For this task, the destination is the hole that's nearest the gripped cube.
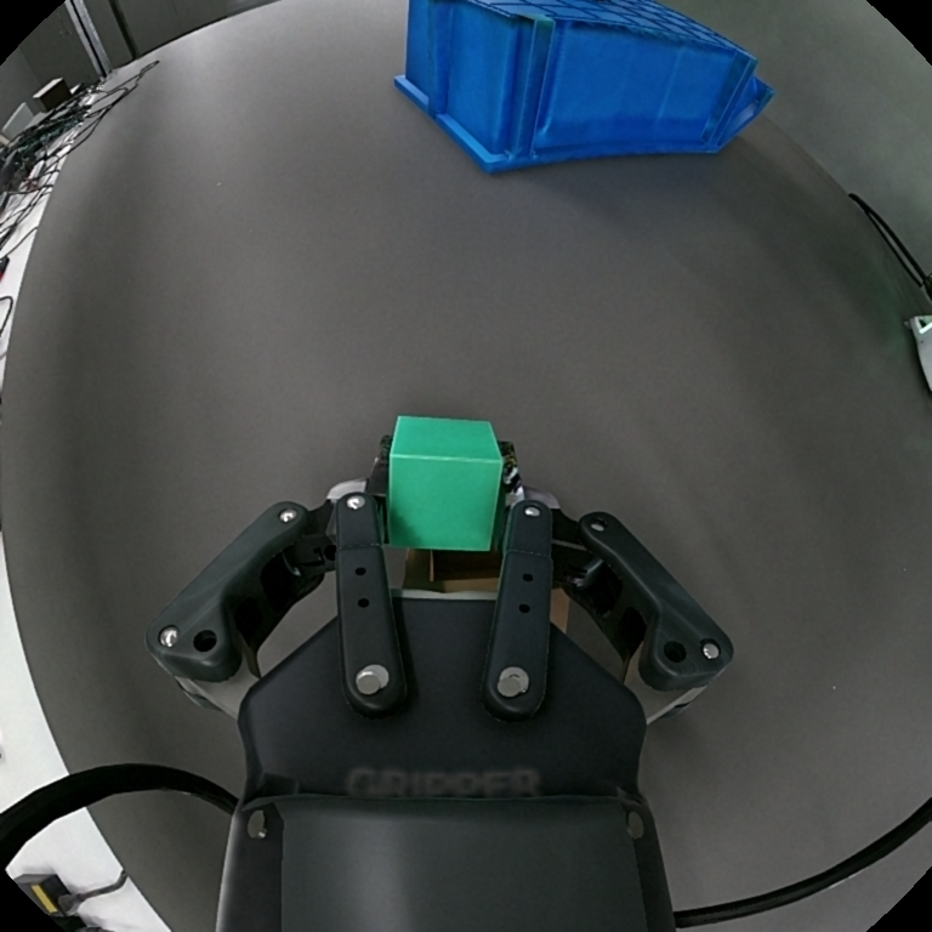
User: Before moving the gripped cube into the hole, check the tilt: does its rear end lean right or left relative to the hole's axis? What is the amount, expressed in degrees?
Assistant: Right, 6.5°

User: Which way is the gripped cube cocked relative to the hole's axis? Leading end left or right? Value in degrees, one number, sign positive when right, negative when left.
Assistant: -6.5

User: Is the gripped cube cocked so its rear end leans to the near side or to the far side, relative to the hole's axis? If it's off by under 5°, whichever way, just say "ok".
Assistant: Near side

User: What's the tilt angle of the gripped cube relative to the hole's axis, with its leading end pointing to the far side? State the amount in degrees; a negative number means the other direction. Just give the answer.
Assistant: 10.7

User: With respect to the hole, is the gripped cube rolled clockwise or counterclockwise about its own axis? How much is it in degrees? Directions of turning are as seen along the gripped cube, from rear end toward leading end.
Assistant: Counterclockwise, 0.9°

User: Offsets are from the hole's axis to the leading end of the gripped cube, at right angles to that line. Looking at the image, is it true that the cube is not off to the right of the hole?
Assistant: Yes

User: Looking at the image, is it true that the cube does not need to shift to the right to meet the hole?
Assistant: No

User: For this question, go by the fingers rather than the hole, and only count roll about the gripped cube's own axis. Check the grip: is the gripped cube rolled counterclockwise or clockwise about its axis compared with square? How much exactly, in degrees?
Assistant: Counterclockwise, 1.8°
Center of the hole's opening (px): (476, 555)
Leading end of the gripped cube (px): (438, 521)
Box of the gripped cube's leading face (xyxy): [388, 495, 489, 551]
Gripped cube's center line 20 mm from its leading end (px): (442, 474)
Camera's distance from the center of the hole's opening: 16.7 cm
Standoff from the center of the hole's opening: 14.9 mm
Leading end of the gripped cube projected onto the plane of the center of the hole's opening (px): (440, 556)
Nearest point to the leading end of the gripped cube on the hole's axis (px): (475, 520)
